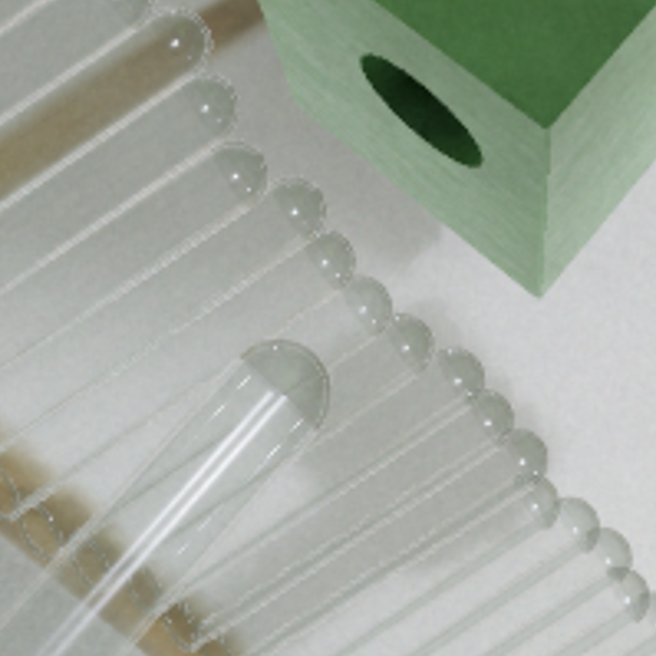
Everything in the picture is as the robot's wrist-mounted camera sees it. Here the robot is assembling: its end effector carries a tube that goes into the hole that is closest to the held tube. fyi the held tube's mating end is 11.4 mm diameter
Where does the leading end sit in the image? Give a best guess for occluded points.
(315, 352)
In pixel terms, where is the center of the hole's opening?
(420, 111)
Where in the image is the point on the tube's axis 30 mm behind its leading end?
(107, 586)
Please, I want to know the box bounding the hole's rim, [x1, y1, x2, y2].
[360, 54, 483, 167]
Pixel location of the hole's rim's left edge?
(359, 57)
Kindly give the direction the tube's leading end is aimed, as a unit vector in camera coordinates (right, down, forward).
[0.66, -0.69, 0.31]
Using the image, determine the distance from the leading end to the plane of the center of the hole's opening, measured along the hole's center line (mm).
25 mm
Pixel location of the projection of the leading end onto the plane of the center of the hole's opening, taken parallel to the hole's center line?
(470, 174)
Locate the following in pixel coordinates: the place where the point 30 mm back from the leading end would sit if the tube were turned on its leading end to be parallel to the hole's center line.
(109, 587)
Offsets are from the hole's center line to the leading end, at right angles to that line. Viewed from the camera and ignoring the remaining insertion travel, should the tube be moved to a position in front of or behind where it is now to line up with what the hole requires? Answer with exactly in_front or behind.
in_front
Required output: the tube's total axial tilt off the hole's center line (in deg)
0 degrees
